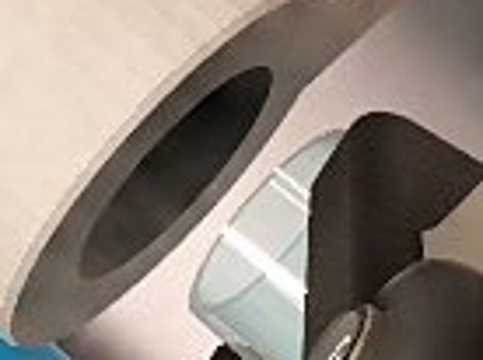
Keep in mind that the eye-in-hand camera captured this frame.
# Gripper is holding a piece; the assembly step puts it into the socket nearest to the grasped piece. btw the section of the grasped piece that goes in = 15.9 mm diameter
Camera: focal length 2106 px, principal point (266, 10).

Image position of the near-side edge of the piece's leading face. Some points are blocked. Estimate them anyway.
(245, 199)
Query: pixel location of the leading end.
(272, 223)
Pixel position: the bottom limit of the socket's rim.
(83, 278)
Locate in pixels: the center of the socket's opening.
(177, 173)
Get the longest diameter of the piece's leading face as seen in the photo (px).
240 px
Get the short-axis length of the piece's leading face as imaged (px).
67 px
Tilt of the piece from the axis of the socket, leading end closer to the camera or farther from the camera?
Farther
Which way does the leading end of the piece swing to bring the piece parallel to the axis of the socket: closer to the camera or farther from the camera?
Closer
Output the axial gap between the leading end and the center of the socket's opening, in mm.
4 mm
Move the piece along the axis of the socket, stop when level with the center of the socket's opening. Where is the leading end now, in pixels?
(224, 181)
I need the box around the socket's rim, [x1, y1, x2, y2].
[78, 66, 271, 279]
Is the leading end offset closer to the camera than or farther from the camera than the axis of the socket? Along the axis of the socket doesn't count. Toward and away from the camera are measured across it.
Farther
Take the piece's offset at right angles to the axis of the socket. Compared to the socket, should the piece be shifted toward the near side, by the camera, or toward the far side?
Toward the near side, 11 mm.
